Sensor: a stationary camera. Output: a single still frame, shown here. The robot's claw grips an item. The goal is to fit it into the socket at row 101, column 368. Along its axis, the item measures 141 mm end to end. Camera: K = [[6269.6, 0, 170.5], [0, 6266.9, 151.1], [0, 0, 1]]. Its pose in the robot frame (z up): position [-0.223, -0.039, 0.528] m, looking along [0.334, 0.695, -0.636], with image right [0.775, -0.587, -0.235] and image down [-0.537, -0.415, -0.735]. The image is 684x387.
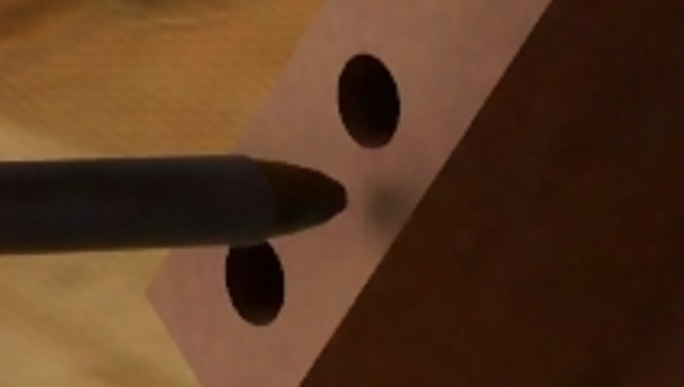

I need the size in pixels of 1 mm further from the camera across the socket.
6.0

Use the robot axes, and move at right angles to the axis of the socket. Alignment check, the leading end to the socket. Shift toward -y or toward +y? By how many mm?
2.4 mm +y

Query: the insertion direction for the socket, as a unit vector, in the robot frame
[0.85, 0.00, -0.52]

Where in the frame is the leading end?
(341, 196)

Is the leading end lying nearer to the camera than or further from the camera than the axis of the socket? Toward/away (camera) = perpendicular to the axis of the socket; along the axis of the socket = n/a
Further

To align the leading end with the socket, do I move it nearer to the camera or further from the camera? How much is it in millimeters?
2.6 mm nearer

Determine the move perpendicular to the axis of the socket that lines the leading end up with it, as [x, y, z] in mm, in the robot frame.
[5.3, 2.4, 8.5]

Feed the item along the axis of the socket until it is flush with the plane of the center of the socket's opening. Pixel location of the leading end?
(361, 194)

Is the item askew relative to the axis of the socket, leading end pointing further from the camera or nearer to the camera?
Nearer

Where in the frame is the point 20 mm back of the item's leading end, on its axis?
(189, 202)

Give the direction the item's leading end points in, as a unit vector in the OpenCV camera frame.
[0.82, -0.02, 0.57]

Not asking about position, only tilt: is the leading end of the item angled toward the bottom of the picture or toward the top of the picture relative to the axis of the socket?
Down

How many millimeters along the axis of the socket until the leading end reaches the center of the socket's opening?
2.9 mm

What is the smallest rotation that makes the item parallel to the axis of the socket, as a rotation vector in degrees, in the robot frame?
[2, -1, 3]

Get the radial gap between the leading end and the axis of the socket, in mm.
10.3
